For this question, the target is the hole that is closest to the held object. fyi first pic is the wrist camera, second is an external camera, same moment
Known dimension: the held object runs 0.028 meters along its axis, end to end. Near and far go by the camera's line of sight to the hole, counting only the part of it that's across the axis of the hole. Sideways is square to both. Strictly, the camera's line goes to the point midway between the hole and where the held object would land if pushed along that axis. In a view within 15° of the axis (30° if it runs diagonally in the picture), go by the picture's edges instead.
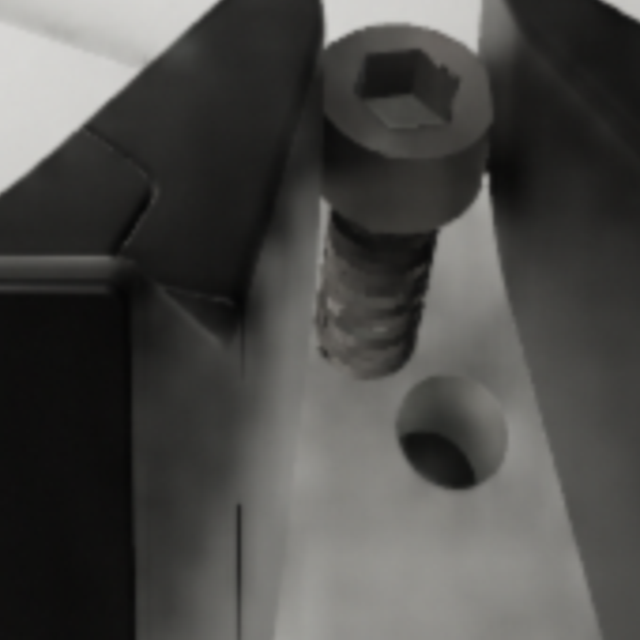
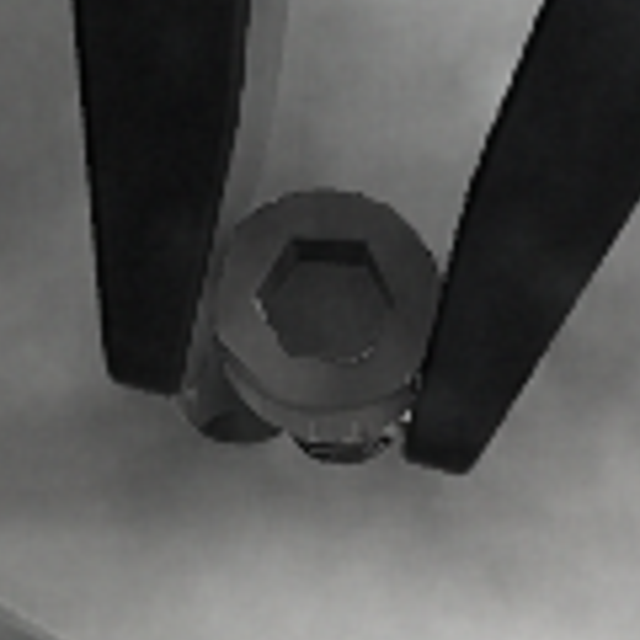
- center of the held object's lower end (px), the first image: x=364, y=333
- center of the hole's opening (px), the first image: x=452, y=430
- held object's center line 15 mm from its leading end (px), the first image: x=385, y=211
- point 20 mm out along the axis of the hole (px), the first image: x=499, y=336
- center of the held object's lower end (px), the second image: x=344, y=406
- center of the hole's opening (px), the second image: x=240, y=384
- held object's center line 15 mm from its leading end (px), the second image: x=335, y=354
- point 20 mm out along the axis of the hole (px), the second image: x=229, y=247
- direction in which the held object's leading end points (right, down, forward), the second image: [-0.13, 0.13, 0.98]
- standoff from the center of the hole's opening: 9.4 mm
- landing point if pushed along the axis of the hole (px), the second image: x=344, y=462
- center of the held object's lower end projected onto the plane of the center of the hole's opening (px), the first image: x=350, y=377

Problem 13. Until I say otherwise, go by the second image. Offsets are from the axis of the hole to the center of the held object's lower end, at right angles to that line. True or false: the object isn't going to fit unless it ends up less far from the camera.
False

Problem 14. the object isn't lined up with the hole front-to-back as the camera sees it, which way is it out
forward, toward the camera

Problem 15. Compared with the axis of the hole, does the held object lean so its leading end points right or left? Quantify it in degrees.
3 degrees right

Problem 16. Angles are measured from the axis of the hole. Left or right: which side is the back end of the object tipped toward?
Left

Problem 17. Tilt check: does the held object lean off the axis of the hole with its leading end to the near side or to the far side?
far side

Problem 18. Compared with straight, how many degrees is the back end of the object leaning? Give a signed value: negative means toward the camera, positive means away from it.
-13°
